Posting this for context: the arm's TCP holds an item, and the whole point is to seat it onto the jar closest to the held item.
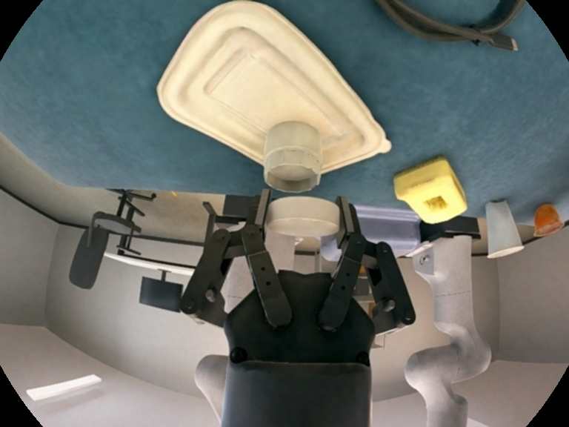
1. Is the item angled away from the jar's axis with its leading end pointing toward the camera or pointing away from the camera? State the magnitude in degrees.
Toward, 5°
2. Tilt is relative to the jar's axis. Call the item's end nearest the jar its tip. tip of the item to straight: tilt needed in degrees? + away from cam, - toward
+5°
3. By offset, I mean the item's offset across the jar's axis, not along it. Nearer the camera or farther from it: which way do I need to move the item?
Farther from it.
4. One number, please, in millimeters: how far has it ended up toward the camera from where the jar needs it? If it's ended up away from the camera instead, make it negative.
+3.9 mm
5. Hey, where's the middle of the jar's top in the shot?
x=291, y=179
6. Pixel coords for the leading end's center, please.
x=304, y=209
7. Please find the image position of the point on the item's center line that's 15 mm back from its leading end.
x=303, y=228
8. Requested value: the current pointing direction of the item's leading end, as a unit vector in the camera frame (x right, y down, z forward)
[0.07, -0.95, 0.30]
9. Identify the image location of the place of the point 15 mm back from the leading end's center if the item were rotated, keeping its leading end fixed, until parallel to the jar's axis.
x=303, y=227
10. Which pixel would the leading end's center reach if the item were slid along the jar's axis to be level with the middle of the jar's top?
x=304, y=177
